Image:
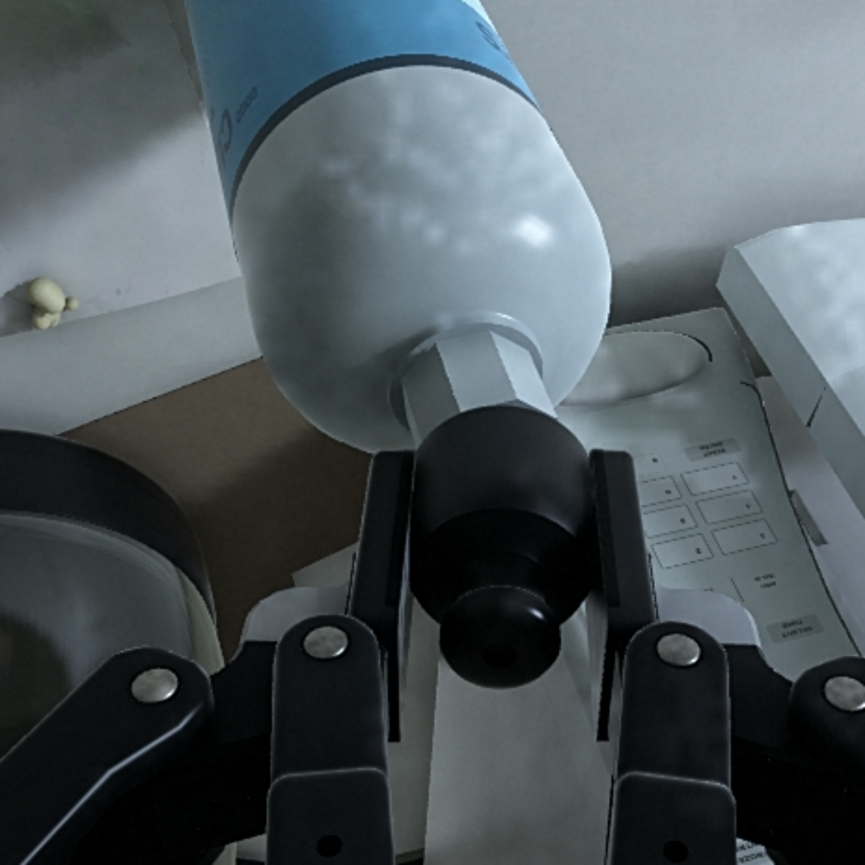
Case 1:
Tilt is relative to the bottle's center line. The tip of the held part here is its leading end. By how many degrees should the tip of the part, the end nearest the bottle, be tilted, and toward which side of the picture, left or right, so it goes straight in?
13° to the left

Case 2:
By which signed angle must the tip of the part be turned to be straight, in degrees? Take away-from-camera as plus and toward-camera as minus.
-14°
